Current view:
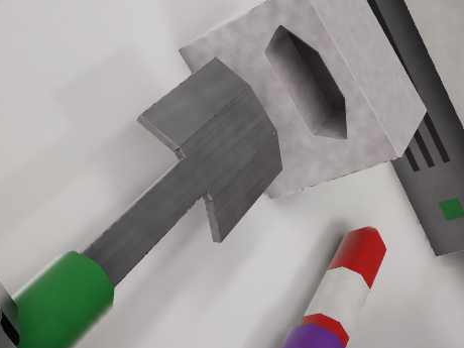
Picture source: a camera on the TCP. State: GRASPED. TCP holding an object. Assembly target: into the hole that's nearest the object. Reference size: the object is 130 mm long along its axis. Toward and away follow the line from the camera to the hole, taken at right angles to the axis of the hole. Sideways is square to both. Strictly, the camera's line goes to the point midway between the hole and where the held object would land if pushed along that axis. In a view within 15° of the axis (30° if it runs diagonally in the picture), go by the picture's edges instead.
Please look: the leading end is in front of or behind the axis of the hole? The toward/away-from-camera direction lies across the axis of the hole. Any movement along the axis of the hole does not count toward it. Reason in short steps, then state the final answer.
Leading end at (245, 115), hole at (309, 85)
Gap along the axis ≈ 22.1 mm
Pushed straight in, it lands at (276, 83)
Its miss has a component of 21.4 px away from the viewer
Scale that way ≈ 2.79 px/mm
Offset = 21.4 / 2.79 = 7.7 mm
=> behind
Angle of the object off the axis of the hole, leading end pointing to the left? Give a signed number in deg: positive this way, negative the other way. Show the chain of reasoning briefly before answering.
Leading end at (245, 115)
50 mm back along its center line: (150, 207)
If it were straight, that would be at (153, 210)
The difference has a component of 4.2 px to the left
At about 4.31 px/mm, that's 4.2 / 4.31 = 1.0 mm
Its tail end leans asin(1.0 / 50) = 1° that way, so its leading end points to the right
=> -1
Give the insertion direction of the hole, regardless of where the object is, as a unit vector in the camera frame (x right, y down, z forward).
[0.47, -0.47, 0.75]
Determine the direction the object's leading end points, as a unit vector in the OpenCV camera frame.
[0.49, -0.46, 0.74]
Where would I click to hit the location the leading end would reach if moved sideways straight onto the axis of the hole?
(280, 117)
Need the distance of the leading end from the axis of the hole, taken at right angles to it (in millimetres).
10.7 mm
